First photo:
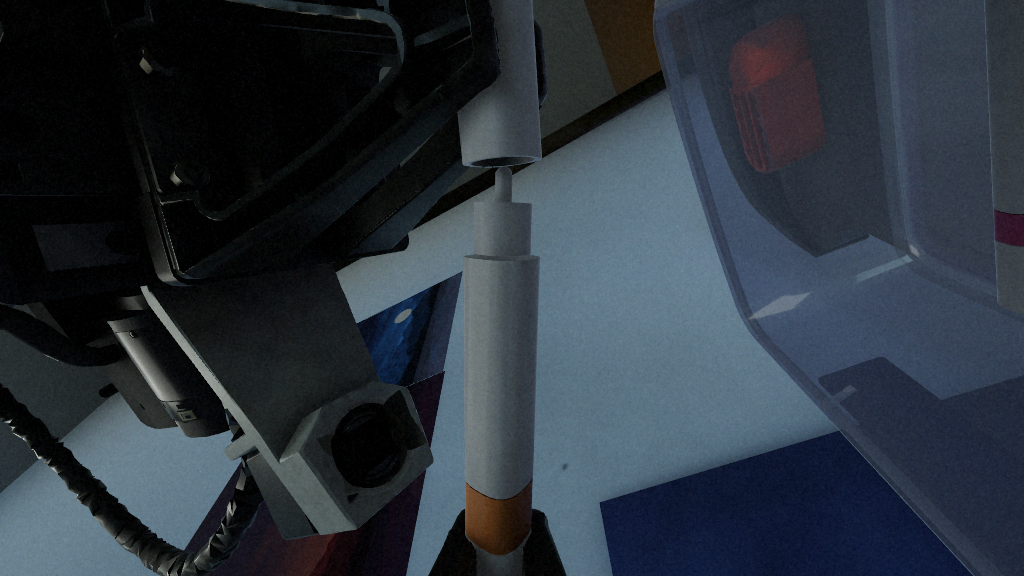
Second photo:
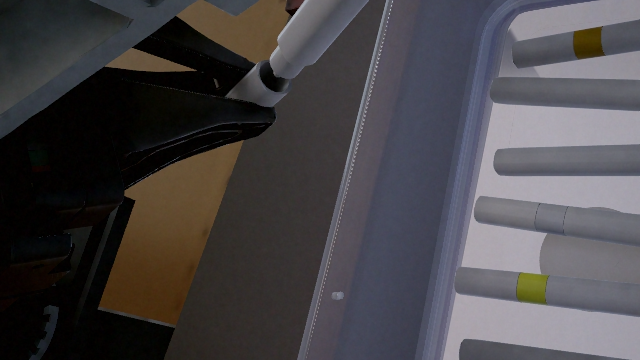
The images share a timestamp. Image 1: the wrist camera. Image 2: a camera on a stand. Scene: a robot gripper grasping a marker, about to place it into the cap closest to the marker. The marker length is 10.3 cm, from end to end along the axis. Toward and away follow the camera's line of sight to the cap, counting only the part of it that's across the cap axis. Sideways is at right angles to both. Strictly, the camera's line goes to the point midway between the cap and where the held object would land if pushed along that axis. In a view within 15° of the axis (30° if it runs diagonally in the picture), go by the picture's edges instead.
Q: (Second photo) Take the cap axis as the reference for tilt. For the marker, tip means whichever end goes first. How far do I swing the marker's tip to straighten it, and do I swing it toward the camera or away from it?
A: 2°, toward the camera

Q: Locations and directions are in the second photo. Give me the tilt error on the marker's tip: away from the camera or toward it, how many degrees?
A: Away from the camera, 2°

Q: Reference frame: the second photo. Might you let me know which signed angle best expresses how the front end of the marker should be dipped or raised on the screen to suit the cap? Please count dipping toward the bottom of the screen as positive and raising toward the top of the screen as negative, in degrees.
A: -5°

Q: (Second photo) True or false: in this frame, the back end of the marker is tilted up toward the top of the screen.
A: True
